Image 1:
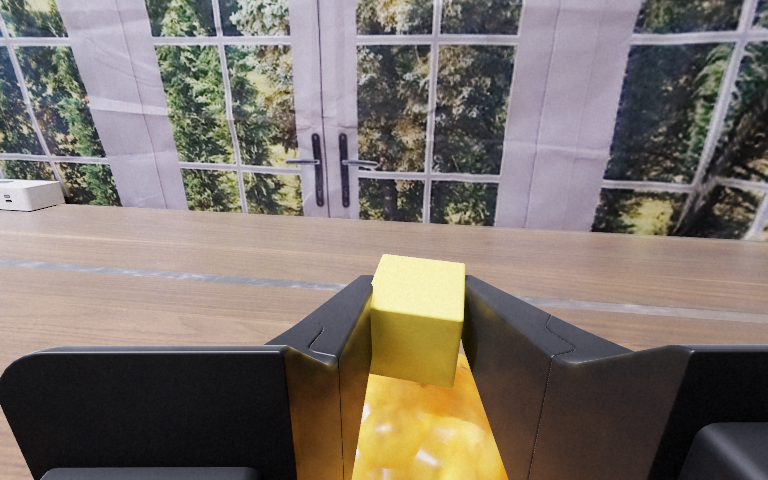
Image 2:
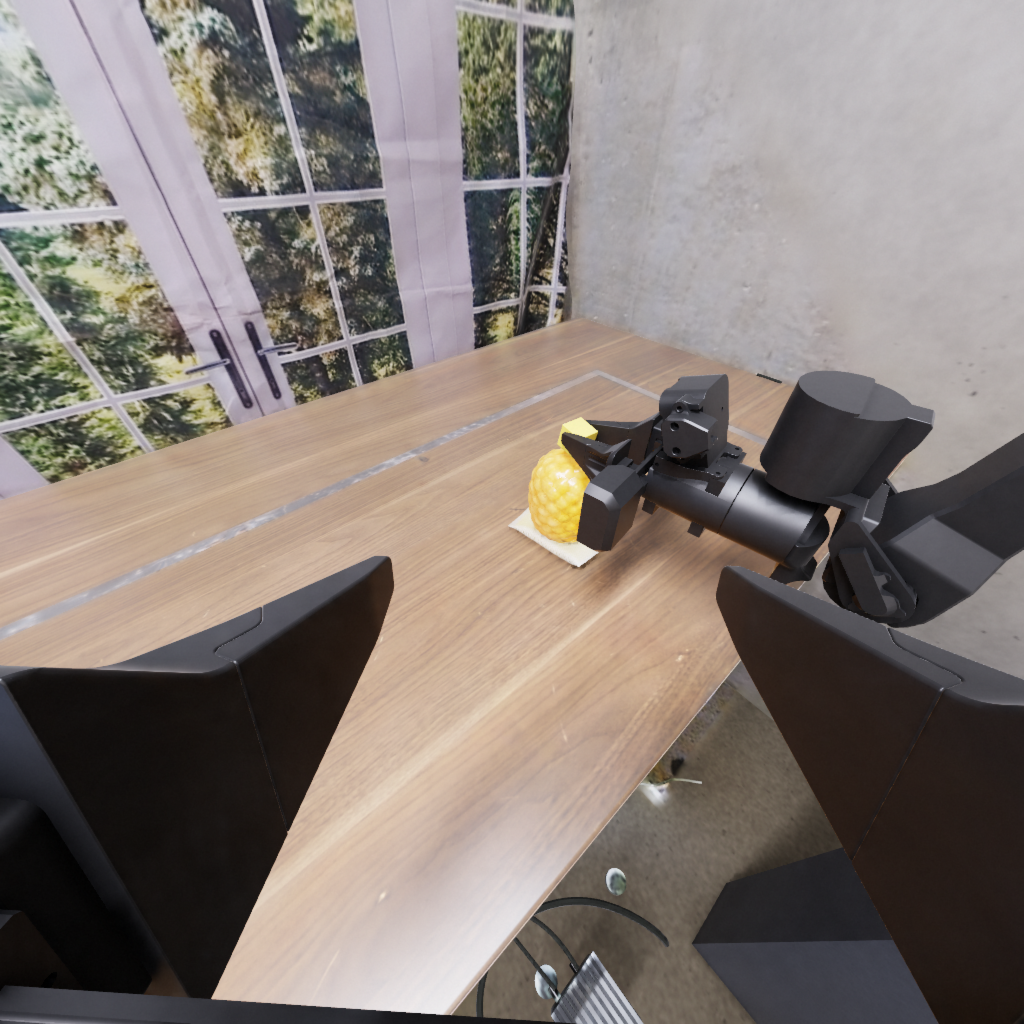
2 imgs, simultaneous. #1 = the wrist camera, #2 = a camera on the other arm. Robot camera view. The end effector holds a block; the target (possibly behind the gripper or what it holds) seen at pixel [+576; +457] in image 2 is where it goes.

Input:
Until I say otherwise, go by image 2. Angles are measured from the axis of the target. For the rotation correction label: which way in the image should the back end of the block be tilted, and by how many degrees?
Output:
Left, 9.1°
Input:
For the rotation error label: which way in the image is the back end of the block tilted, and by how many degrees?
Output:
Right, 9.1°
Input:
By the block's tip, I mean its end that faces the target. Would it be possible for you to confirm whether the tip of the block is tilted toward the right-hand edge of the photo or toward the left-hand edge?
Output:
It is tilted toward the left-hand edge.
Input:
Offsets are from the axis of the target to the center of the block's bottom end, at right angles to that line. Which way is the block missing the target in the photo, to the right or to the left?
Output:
It's missing it to the left.
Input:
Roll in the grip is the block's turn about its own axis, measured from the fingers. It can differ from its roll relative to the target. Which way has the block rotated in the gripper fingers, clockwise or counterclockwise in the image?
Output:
Clockwise
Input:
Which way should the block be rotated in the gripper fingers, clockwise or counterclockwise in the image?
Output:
Counterclockwise
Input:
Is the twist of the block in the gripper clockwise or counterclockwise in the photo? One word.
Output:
clockwise
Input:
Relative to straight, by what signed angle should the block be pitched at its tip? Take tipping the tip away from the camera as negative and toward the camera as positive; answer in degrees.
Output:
+5.7°
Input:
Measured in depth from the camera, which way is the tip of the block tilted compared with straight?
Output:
Away from the camera
